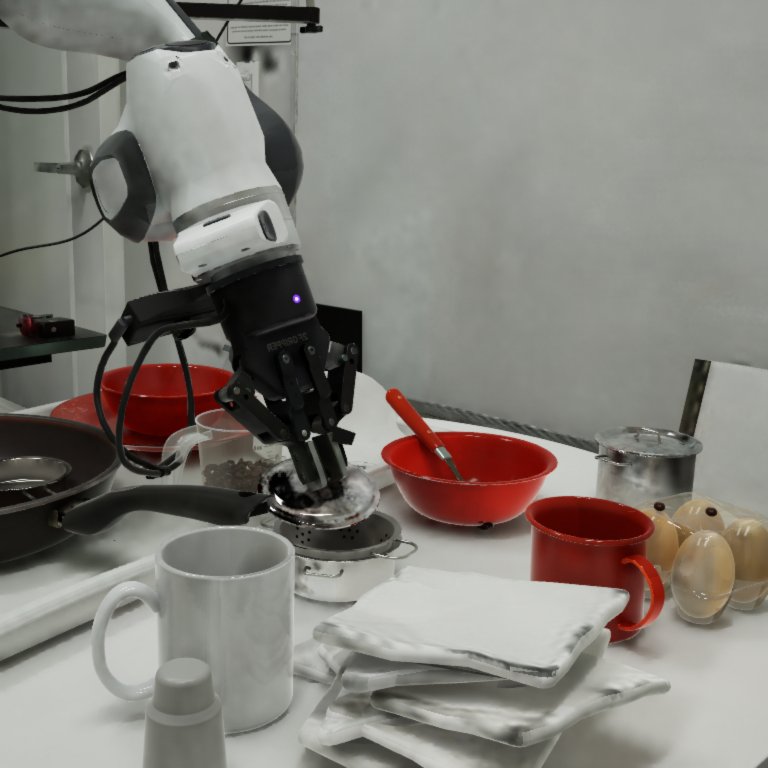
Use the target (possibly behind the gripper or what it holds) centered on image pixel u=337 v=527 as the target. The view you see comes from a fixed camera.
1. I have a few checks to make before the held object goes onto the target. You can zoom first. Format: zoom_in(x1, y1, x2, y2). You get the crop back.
zoom_in(180, 400, 430, 650)
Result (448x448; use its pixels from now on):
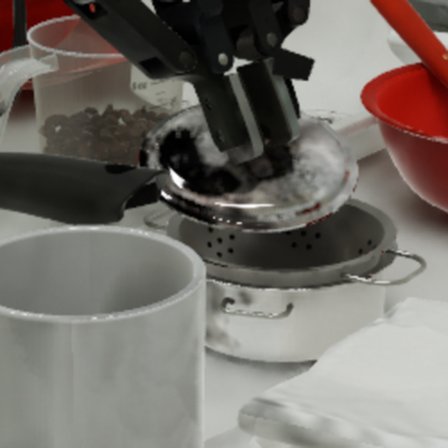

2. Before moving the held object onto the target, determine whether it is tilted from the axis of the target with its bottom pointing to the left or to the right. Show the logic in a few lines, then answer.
Bottom at [248, 164]
10 mm back along its center line: [250, 146]
If it were straight, that would be at [249, 143]
The difference has a component of 1.5 px to the right
At about 2.28 px/mm, that's 1.5 / 2.28 = 0.7 mm
Its rear end leans asin(0.7 / 10) = 4° that way, so its bottom points to the left
=> left

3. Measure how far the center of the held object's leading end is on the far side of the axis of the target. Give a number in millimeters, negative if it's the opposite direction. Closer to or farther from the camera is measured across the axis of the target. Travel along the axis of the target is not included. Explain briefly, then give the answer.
Bottom at [248, 164], target at [281, 227]
Gap along the axis ≈ 22.1 mm
Pushed straight on, it lands at [248, 211]
Its miss has a component of 15.2 px further from the camera
Scale that way ≈ 0.81 px/mm
Offset = 15.2 / 0.81 = 18.8 mm
=> 18.8

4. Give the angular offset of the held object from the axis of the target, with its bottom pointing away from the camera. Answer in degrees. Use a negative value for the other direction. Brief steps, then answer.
If it were straight, the held object would be seen about 71° from end-on
It's seen about 54° from end-on
Its rear end leans 71 - 54 = 17° nearer to the camera, so its bottom points further from the camera
=> 17

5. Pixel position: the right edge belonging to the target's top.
[397, 228]

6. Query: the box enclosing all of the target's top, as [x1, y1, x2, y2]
[165, 188, 396, 271]

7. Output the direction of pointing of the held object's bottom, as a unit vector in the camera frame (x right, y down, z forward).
[-0.11, 0.86, 0.49]

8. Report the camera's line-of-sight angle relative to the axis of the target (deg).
69°

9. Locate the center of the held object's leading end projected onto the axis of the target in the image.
[282, 179]
